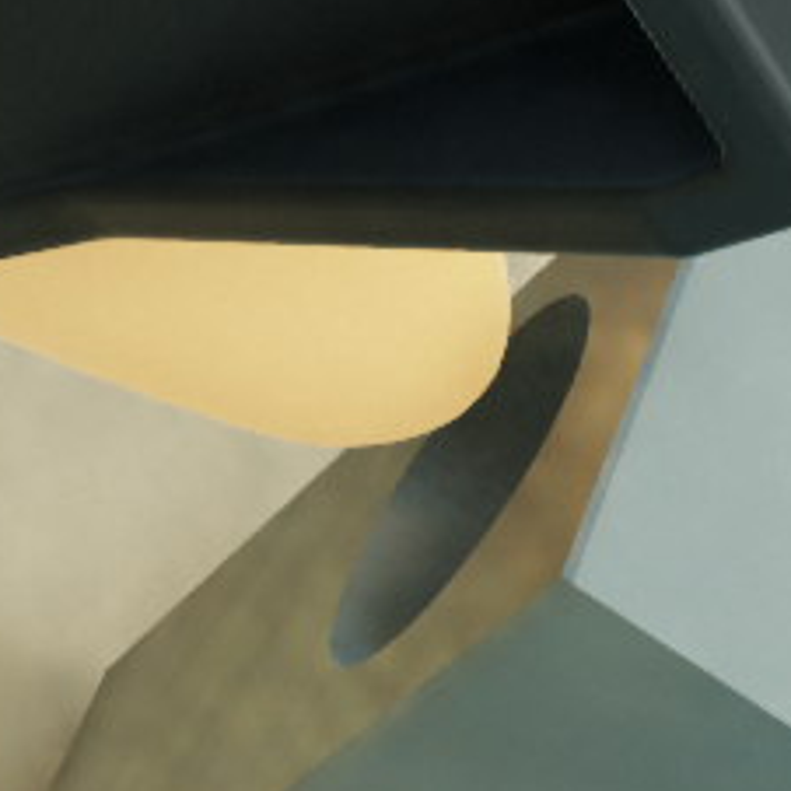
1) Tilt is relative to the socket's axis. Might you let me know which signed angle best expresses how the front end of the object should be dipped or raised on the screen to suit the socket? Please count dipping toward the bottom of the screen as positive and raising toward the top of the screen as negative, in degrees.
-3°

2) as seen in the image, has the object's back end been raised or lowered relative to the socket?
it's been raised.

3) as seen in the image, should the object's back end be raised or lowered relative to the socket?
it should be lowered.

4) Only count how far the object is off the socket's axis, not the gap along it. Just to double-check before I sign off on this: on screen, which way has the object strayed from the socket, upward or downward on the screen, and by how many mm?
Upward, 5.6 mm

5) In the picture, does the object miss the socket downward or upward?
It misses upward in the picture.

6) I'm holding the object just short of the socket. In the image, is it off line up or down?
up
